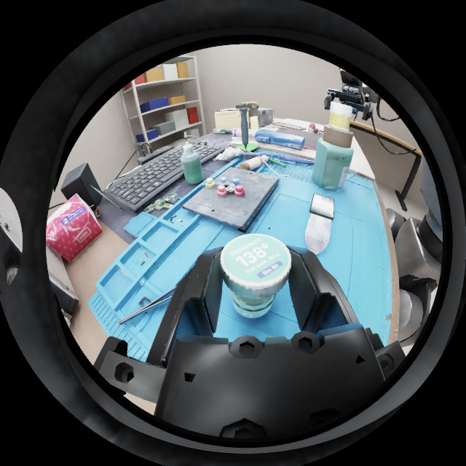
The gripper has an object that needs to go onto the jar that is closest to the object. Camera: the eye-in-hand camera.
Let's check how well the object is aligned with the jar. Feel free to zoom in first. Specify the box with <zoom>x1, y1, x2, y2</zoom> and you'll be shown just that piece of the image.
<zoom>190, 200, 320, 330</zoom>
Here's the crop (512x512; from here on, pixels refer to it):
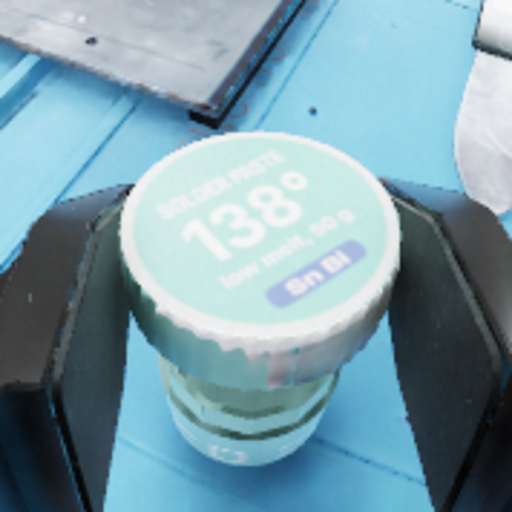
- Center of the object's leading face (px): (257, 277)
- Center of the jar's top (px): (252, 333)
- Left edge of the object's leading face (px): (128, 267)
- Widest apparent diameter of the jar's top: 179 px
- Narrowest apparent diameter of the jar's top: 159 px
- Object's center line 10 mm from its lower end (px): (260, 230)
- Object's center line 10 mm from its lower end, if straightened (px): (260, 238)
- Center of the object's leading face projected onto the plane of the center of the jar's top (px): (252, 346)
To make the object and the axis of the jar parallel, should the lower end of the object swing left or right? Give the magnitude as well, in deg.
1 deg left
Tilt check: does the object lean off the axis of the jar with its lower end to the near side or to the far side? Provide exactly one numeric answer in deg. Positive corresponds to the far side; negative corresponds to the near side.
-8
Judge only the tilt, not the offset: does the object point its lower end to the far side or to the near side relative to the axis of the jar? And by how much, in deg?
8 deg to the near side
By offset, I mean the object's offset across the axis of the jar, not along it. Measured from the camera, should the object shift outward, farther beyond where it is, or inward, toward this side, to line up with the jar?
Outward
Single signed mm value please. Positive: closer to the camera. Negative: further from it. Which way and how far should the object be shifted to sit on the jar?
-2.5
